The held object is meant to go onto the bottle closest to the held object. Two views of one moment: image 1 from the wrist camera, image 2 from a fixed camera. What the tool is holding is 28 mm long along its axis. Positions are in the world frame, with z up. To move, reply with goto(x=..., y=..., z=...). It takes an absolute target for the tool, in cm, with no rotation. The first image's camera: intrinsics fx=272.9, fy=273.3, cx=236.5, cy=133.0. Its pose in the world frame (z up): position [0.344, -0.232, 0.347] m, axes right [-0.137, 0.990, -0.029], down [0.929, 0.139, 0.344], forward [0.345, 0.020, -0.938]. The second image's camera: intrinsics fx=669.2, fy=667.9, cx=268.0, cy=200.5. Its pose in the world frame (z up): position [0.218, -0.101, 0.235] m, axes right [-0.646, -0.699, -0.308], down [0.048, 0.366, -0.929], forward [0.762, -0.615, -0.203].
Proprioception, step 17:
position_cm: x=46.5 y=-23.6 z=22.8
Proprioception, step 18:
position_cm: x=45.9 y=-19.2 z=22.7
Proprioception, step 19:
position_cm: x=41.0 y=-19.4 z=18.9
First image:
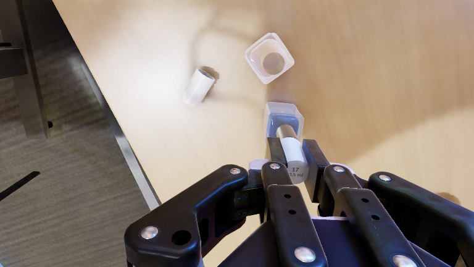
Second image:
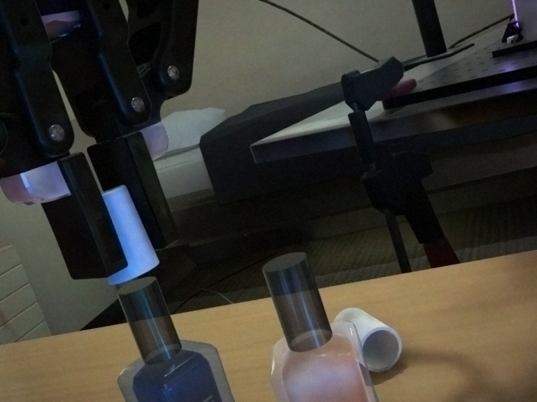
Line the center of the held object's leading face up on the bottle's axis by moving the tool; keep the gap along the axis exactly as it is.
goto(x=40.9, y=-19.2, z=18.9)
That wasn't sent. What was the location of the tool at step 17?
x=46.5 y=-23.6 z=22.8
